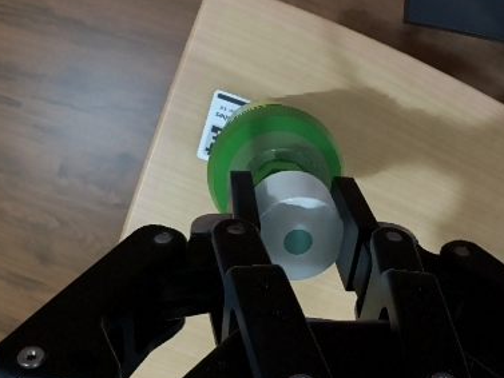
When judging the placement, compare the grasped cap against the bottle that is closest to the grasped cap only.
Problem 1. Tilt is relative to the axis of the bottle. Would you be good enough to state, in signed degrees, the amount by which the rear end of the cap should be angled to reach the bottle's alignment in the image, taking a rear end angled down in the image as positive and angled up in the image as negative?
-15°

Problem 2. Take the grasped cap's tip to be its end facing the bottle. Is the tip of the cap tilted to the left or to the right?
The tip is tilted to the left.
